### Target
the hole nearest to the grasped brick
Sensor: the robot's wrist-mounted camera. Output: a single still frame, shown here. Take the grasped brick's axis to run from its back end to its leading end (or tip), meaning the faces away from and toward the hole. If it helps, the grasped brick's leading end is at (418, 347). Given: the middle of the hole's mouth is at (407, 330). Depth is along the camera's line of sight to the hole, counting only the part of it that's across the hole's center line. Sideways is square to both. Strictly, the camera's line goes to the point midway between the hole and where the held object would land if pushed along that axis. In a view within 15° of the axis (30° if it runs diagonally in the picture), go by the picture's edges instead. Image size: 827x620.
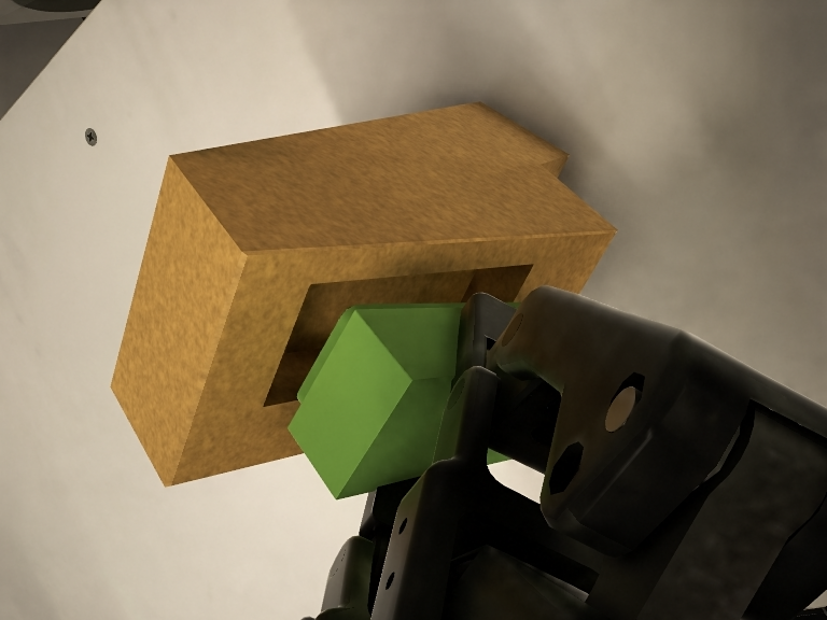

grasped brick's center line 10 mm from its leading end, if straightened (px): (443, 377)
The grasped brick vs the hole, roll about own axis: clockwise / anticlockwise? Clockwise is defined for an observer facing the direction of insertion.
clockwise
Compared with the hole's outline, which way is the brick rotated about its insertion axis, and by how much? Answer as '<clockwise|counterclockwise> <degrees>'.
clockwise 7
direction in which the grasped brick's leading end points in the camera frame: [-0.56, -0.65, 0.51]
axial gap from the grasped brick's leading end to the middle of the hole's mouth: 3.6 mm
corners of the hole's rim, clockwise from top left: (310, 284), (534, 263), (478, 364), (262, 407)
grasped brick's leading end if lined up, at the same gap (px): (416, 341)
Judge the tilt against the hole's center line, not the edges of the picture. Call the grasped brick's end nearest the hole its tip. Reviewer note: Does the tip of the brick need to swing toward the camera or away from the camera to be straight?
The tip needs to swing 2° away from the camera.
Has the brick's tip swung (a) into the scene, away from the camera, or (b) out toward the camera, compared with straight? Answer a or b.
b
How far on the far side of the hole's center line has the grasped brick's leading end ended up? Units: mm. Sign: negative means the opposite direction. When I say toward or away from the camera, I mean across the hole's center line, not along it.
2.3
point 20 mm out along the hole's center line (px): (459, 391)
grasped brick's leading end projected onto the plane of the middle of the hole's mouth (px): (409, 336)
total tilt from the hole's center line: 2°
